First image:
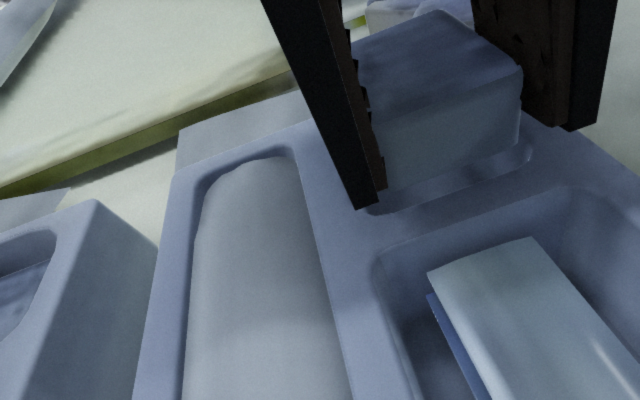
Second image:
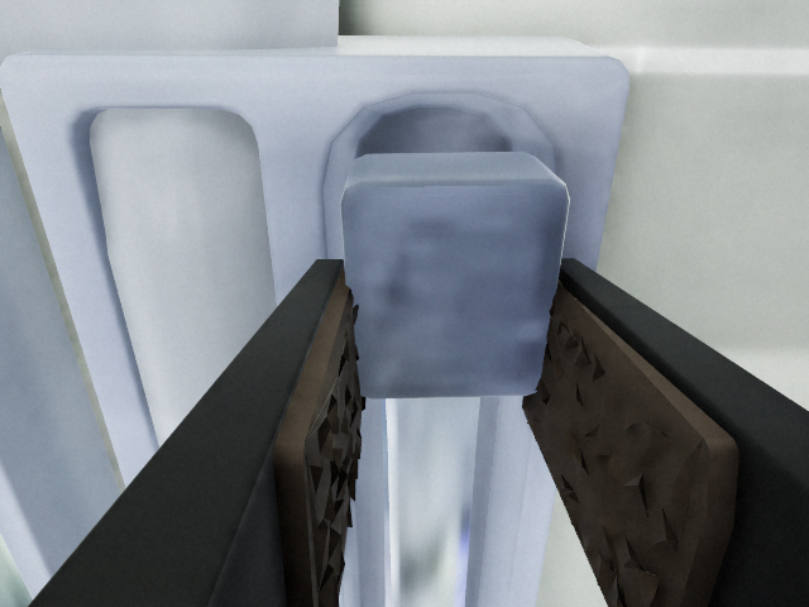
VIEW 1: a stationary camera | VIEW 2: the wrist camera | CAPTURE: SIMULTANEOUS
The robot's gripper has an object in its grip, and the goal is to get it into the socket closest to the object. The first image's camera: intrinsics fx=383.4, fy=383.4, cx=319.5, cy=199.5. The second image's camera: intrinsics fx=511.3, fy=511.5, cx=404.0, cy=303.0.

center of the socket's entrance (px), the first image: (418, 139)
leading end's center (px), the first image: (419, 130)
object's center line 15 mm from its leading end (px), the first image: (410, 68)
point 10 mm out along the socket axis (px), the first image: (411, 101)
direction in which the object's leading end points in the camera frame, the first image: [0.29, 0.66, 0.70]
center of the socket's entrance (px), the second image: (440, 236)
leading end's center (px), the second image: (441, 252)
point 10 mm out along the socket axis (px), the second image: (444, 258)
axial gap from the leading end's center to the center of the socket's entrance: 3.5 mm
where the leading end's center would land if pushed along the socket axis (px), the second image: (440, 245)
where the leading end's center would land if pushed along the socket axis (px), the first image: (421, 143)
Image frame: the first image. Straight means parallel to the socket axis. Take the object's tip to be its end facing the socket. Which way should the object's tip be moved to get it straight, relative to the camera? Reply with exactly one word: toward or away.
toward
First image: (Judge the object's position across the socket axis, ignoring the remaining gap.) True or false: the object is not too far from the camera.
True
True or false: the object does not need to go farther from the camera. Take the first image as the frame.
False
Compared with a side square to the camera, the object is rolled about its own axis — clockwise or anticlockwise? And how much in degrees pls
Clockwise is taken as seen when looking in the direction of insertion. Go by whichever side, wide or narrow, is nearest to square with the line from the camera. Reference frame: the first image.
anticlockwise, 18°
